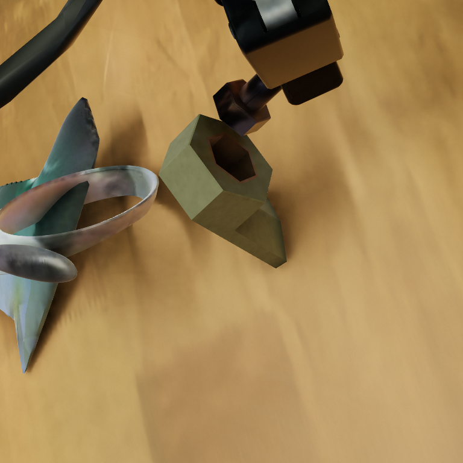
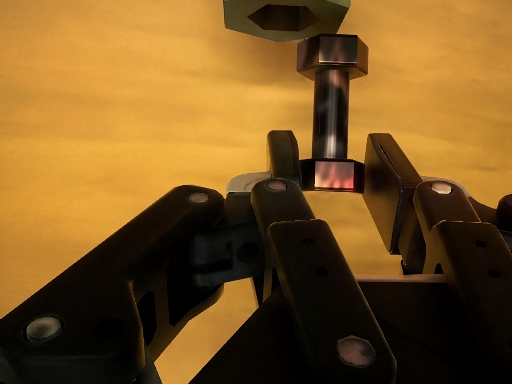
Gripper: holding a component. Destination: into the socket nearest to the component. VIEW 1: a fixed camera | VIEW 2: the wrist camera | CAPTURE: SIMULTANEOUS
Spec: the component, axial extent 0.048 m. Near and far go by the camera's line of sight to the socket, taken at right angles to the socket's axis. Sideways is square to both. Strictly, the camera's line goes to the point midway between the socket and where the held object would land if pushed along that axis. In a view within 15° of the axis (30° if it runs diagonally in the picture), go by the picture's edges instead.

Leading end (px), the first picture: (233, 115)
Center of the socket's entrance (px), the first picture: (232, 157)
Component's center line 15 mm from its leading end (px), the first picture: (257, 92)
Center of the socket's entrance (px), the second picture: (283, 18)
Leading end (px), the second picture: (333, 41)
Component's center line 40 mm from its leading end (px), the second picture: (329, 167)
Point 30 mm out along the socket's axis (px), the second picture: (280, 111)
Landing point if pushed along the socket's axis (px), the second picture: (333, 21)
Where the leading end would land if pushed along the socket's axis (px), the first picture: (222, 126)

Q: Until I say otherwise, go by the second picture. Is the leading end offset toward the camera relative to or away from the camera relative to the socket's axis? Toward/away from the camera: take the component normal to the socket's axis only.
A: Away

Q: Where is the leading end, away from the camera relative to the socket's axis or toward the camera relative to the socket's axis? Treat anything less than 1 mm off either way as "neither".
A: Away

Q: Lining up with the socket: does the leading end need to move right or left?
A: Left

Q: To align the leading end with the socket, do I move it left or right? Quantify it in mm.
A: Left, 15.9 mm
